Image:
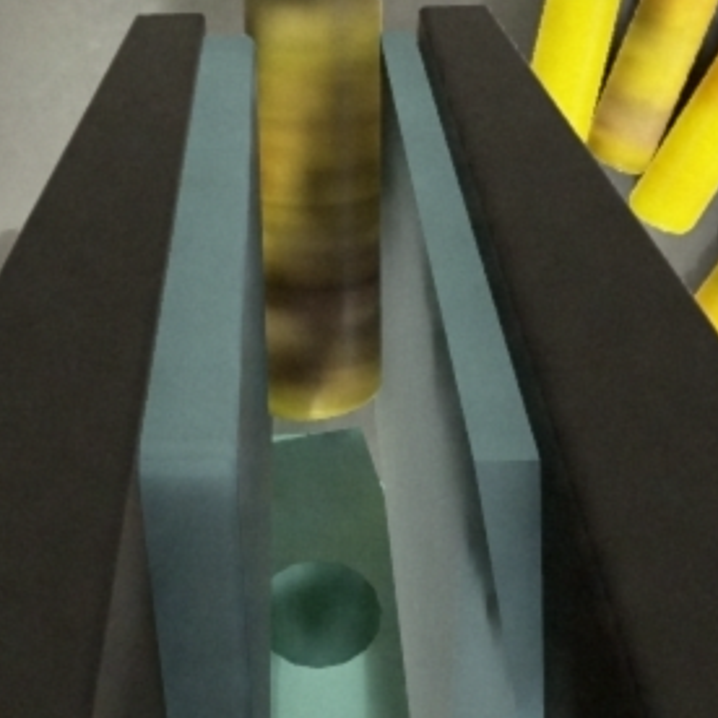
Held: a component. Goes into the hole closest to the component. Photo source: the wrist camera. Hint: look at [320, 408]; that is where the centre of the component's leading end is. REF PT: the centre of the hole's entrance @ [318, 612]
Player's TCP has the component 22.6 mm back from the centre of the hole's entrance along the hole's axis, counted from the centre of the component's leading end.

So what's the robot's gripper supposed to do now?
Swing the component's back end 21° towards the camera, pivoting on its leading end. Then guide it straight in.
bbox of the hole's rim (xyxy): [255, 560, 381, 668]
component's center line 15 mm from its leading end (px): [317, 184]
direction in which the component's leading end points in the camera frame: [0.02, 0.96, 0.27]
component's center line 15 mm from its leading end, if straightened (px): [320, 223]
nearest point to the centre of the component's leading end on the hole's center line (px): [317, 405]
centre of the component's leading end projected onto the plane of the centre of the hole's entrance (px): [320, 614]
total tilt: 21°
